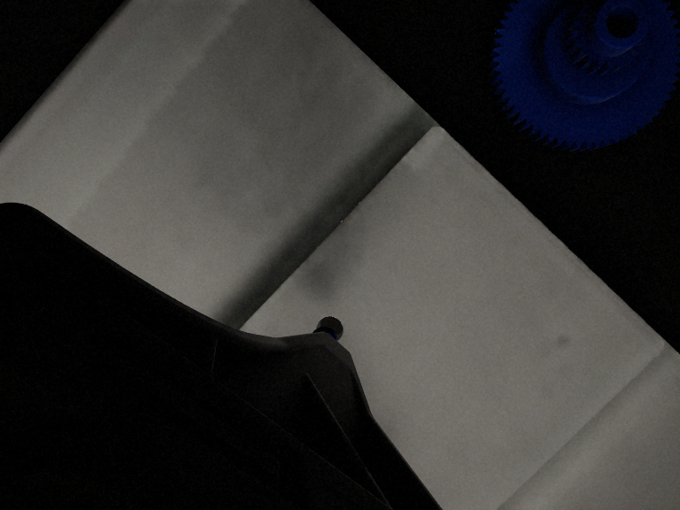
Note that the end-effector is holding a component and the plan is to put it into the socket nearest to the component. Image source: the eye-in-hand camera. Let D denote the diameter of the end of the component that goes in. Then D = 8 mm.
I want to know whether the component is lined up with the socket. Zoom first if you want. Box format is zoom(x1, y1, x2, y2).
zoom(280, 270, 380, 370)
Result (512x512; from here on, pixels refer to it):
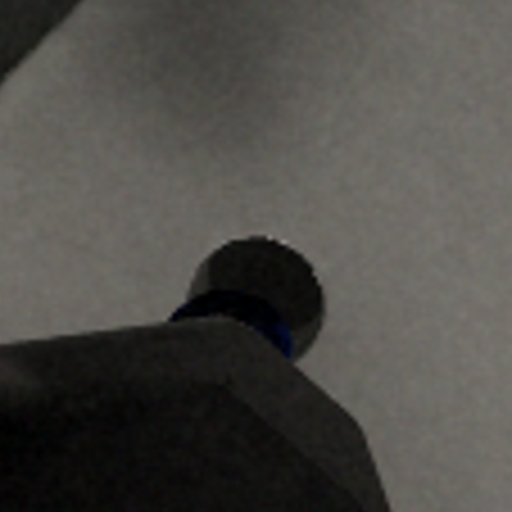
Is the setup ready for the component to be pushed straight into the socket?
No. Swing the component's rear end 18° toward the top of the picture, pivoting on its leading end. Then slide it straight in.
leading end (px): (227, 344)
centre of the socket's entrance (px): (255, 304)
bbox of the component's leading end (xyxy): [162, 286, 292, 401]
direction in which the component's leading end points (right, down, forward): [0.06, -0.36, 0.93]
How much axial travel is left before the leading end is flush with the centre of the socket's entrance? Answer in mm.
Unclear from nearly end-on: probably 7 to 30 mm. A look from the side would help.
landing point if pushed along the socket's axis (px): (250, 300)
